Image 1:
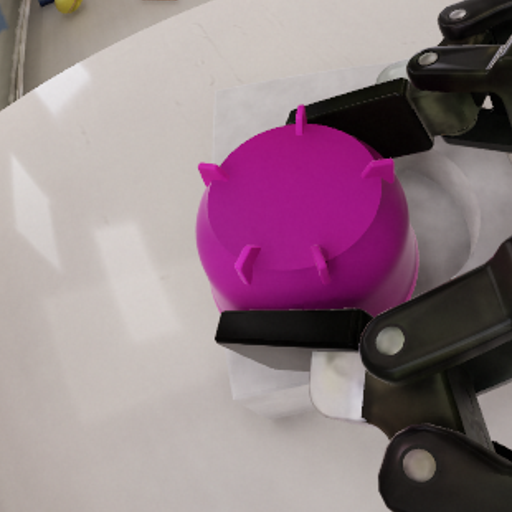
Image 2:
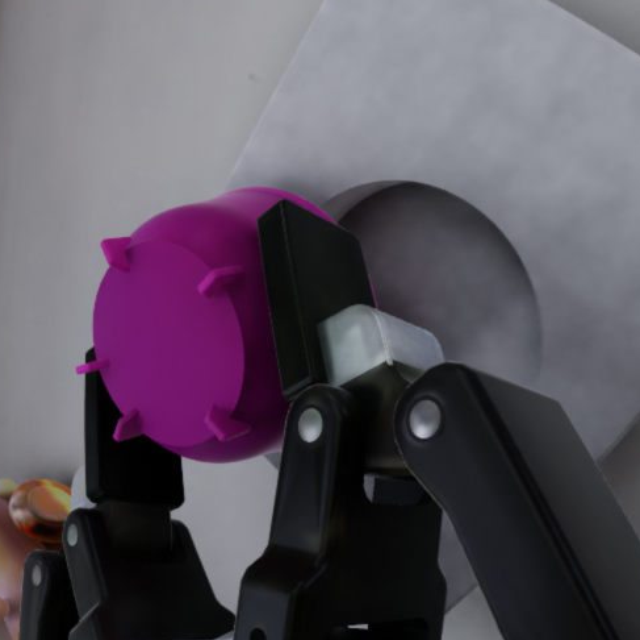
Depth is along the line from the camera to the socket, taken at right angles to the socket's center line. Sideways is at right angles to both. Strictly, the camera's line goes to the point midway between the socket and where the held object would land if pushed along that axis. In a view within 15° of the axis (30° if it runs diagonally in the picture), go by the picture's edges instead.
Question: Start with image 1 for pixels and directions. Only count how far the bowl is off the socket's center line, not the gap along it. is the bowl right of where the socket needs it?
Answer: no

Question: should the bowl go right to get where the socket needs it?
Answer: yes

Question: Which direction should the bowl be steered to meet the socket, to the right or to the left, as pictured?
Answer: It should be steered to the right.

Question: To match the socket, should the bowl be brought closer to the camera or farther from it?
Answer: Farther
